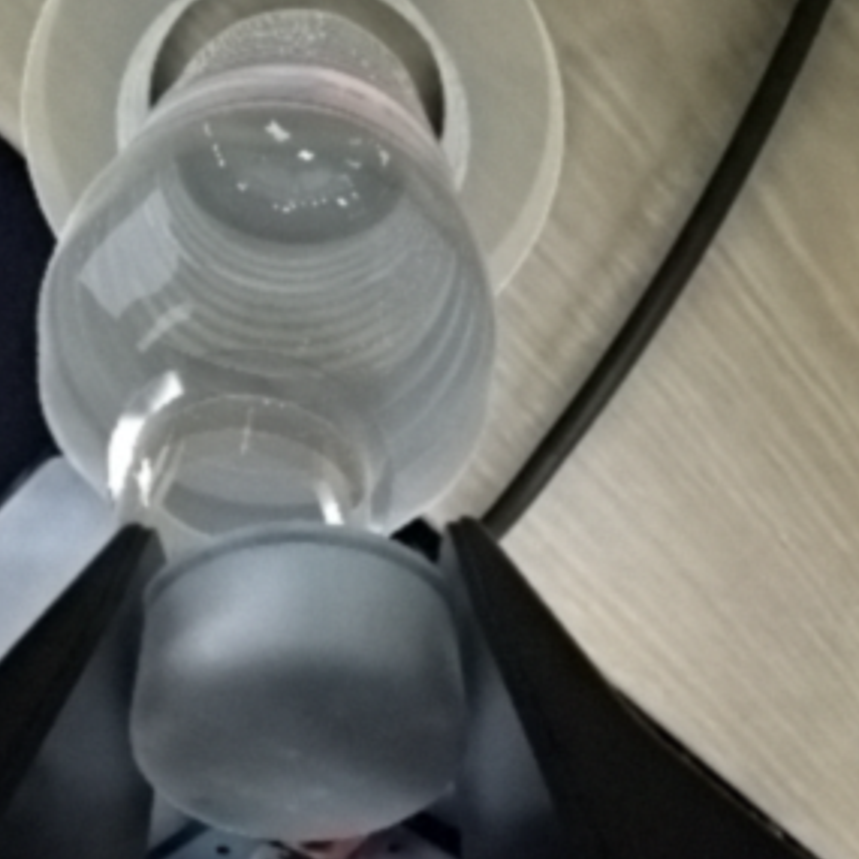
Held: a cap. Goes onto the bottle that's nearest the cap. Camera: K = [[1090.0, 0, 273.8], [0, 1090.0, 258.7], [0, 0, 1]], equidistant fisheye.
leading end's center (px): (301, 645)
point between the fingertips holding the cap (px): (289, 547)
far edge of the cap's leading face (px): (288, 745)

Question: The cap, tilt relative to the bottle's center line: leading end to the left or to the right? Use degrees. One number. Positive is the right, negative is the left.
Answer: -1
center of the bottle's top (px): (241, 544)

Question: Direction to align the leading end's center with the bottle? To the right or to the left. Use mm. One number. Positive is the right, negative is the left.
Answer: -6

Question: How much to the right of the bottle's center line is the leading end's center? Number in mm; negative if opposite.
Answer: +6
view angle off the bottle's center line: 35°
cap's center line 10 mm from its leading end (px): (299, 736)

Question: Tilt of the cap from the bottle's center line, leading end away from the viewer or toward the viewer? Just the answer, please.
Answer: toward

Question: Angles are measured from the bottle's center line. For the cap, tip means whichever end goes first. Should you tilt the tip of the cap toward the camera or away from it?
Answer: away
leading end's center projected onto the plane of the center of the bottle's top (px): (305, 548)
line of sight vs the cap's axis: 47°
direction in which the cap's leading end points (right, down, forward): [0.03, -0.45, 0.89]
